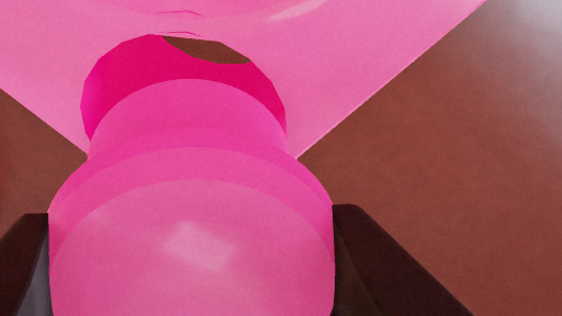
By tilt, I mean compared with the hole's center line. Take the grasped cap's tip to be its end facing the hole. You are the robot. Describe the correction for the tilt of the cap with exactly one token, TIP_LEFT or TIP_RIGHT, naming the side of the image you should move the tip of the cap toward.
TIP_RIGHT
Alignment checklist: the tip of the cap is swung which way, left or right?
left
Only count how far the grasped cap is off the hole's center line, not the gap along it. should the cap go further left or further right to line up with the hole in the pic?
further left
